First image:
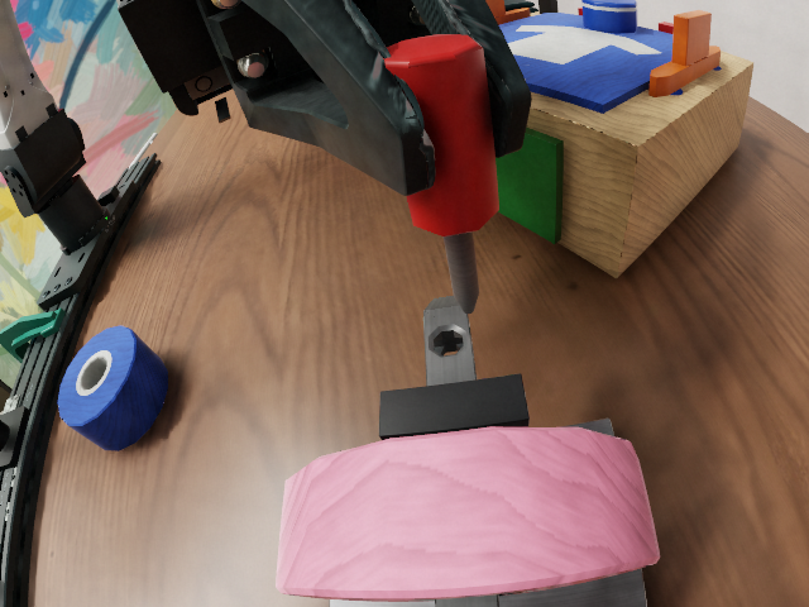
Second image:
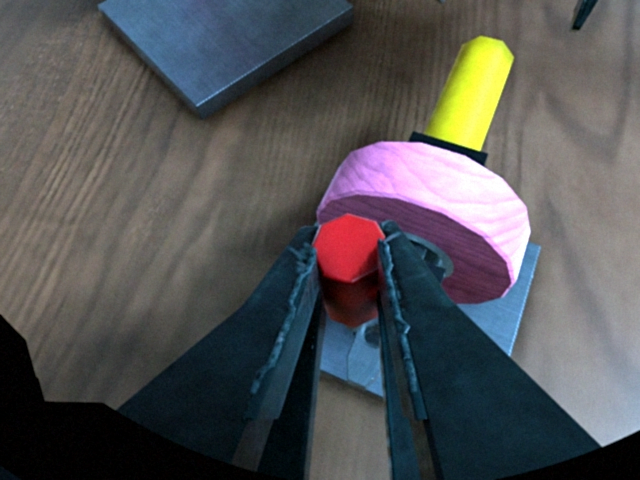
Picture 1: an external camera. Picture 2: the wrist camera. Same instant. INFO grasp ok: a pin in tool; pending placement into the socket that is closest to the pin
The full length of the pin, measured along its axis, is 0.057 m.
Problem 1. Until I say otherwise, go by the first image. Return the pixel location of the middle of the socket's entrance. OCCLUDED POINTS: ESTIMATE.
(447, 340)
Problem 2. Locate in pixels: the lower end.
(468, 310)
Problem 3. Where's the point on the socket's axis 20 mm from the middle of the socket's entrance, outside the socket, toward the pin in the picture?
(433, 280)
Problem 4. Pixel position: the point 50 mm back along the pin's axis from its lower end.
(433, 89)
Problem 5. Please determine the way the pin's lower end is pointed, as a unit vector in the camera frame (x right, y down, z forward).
[0.20, 0.66, 0.73]
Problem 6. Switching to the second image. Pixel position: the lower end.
(354, 328)
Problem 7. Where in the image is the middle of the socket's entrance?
(375, 333)
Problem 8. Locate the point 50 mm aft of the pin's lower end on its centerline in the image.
(350, 260)
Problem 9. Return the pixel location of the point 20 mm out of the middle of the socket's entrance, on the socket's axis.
(377, 313)
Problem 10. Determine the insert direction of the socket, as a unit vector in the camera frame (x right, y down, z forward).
[0.06, 0.45, 0.89]
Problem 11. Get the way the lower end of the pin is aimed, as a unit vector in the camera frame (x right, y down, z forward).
[0.08, 0.45, 0.89]
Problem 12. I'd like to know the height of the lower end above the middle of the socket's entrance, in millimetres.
6 mm
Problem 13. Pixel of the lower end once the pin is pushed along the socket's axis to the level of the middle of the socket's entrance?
(354, 334)
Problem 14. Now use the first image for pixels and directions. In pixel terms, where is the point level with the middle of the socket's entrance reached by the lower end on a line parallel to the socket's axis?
(471, 327)
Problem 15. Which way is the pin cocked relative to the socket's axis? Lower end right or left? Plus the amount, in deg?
Left, 1°
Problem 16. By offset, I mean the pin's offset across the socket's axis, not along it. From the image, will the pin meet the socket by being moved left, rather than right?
Yes
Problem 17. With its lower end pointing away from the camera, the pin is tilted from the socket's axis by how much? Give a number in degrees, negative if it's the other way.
-1
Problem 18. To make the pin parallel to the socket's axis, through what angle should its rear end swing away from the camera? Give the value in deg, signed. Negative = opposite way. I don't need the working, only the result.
-1
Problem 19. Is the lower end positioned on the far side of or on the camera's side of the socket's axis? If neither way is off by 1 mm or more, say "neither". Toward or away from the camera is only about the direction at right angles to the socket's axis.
Far side
